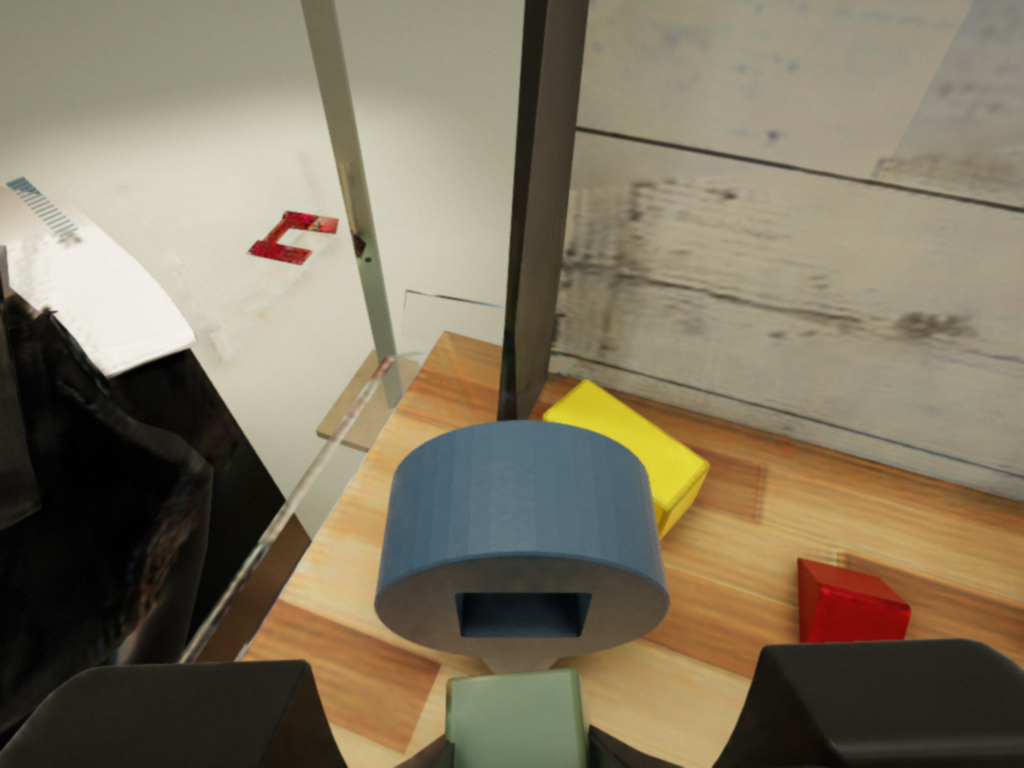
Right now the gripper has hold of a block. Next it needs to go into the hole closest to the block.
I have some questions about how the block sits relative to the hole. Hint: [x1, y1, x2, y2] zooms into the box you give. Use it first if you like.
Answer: [390, 498, 660, 768]
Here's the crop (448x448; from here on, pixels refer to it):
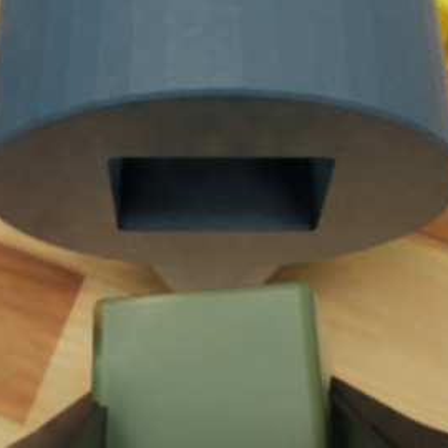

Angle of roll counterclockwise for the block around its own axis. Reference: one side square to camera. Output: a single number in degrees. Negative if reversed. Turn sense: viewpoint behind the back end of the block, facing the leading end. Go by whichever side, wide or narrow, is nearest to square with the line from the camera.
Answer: 10

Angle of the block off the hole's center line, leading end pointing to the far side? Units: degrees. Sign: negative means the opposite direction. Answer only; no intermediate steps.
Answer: -2

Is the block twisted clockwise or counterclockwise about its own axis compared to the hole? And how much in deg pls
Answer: 11° counterclockwise

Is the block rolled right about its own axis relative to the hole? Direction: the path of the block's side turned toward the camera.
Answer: no

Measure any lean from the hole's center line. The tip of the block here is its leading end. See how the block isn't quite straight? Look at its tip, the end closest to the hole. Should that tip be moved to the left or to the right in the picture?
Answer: Right

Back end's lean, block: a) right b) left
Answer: a

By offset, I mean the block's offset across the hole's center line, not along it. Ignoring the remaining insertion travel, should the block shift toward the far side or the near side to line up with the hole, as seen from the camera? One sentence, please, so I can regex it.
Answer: It should shift toward the far side.

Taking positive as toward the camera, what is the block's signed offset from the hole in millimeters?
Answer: +1.8 mm

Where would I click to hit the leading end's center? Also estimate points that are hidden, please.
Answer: (218, 311)

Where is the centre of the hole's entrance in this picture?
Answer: (218, 197)

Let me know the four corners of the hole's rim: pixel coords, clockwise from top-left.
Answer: (104, 157), (336, 157), (316, 231), (118, 231)

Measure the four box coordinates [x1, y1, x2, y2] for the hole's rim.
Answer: [104, 157, 336, 231]

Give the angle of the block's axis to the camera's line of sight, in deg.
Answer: 78

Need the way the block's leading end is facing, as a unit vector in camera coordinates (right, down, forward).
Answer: [-0.04, -0.78, 0.62]

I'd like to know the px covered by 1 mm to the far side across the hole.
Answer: 2.3

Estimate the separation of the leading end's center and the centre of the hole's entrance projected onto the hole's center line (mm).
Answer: 17.0

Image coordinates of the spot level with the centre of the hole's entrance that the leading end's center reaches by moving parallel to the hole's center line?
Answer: (216, 193)

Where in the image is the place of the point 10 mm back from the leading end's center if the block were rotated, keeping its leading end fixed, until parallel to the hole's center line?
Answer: (218, 390)
